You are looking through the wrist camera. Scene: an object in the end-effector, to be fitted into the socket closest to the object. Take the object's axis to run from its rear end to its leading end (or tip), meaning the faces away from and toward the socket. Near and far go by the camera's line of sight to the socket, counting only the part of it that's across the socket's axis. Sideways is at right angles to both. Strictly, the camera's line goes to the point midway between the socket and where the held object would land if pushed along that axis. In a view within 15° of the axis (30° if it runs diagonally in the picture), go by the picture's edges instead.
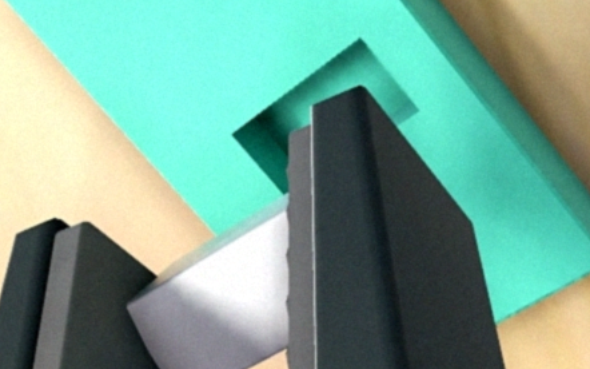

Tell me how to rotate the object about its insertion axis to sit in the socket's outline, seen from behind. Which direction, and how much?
Counterclockwise, 4 degrees
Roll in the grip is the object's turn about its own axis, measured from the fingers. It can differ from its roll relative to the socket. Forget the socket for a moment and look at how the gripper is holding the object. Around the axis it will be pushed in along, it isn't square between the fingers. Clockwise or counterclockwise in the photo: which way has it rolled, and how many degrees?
counterclockwise, 9 degrees
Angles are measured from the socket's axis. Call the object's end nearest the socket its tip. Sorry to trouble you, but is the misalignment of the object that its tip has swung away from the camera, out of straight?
Yes
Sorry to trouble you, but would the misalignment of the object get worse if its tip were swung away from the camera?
Yes
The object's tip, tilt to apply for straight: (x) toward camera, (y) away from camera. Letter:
x
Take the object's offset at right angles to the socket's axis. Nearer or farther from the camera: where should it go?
farther
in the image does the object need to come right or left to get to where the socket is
left
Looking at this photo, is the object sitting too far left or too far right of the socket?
It's sitting too far right.
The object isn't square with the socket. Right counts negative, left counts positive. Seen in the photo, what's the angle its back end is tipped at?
7°
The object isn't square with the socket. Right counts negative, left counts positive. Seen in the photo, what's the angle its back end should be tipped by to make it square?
-7°
